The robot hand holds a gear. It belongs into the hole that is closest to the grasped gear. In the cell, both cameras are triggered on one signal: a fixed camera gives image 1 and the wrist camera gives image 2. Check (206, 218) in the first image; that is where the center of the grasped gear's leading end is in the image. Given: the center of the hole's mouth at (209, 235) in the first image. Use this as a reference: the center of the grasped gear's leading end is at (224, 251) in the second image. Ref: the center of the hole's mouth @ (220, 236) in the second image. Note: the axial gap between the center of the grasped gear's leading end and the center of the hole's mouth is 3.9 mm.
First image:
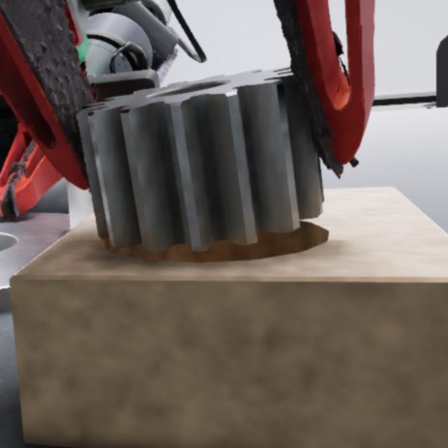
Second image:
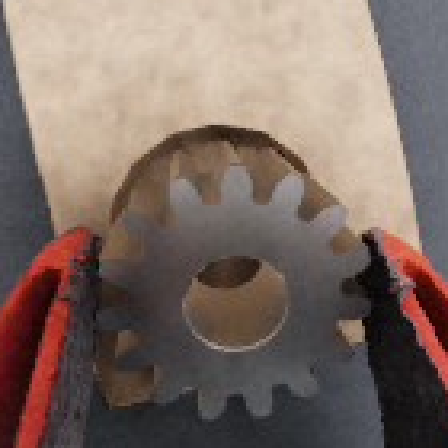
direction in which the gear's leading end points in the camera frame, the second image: [0.01, -0.06, 1.00]
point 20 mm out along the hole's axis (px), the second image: (236, 259)
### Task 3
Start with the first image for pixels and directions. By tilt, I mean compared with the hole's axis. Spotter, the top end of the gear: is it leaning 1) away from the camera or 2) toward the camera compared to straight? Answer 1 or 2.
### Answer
2
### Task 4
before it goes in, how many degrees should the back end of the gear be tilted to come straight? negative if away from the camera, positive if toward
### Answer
-5°
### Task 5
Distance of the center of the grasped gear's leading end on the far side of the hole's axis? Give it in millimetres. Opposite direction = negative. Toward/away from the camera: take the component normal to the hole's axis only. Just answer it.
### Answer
-2.3
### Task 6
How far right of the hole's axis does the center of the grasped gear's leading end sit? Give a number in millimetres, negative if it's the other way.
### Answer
-0.3
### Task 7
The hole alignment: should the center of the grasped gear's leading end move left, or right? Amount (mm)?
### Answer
right, 0.3 mm
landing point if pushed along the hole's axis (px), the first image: (207, 237)
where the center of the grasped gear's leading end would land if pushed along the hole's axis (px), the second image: (222, 247)
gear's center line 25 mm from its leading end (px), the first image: (188, 90)
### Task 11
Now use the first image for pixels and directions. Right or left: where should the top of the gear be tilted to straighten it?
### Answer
right
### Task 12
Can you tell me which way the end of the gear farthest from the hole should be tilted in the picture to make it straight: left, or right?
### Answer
Right
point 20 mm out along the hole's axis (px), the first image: (204, 134)
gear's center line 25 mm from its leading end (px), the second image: (236, 304)
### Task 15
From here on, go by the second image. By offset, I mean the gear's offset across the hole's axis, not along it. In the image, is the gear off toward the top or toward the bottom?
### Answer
Bottom
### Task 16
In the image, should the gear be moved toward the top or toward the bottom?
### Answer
Top
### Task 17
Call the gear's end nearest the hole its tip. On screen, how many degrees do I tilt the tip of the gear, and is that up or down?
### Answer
6°, down
